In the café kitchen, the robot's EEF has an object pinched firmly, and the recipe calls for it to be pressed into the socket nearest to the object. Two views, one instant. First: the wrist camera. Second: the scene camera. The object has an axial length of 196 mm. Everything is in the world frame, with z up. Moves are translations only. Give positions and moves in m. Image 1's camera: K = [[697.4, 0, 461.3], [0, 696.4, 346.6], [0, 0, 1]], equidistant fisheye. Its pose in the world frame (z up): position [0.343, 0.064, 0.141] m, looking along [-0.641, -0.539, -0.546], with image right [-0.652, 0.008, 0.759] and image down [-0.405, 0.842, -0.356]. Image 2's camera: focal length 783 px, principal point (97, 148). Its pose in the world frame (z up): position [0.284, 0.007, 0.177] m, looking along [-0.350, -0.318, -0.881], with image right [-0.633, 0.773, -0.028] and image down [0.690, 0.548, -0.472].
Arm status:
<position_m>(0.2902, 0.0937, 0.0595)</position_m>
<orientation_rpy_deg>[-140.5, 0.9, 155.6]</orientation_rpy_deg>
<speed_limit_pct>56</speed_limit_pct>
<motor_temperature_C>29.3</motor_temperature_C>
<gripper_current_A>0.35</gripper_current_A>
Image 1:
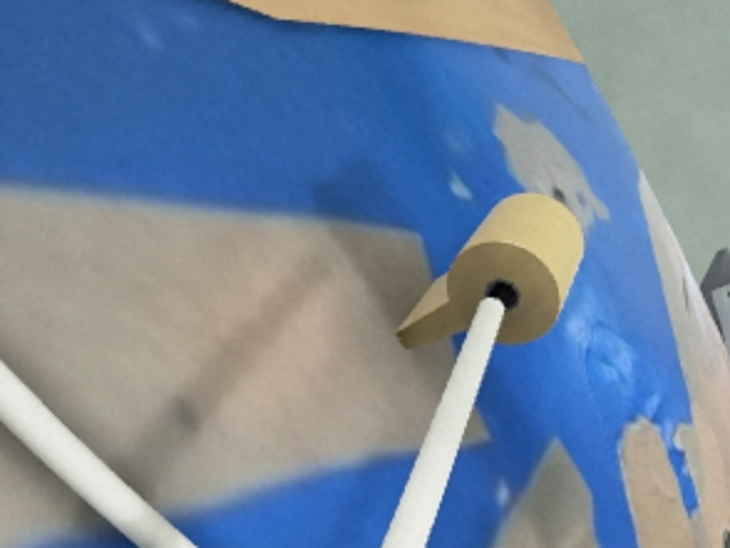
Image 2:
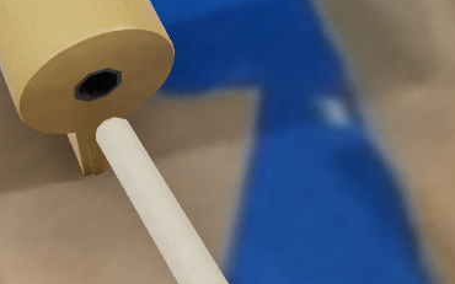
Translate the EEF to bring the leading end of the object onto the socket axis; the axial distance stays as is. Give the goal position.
(0.2888, 0.0945, 0.0582)
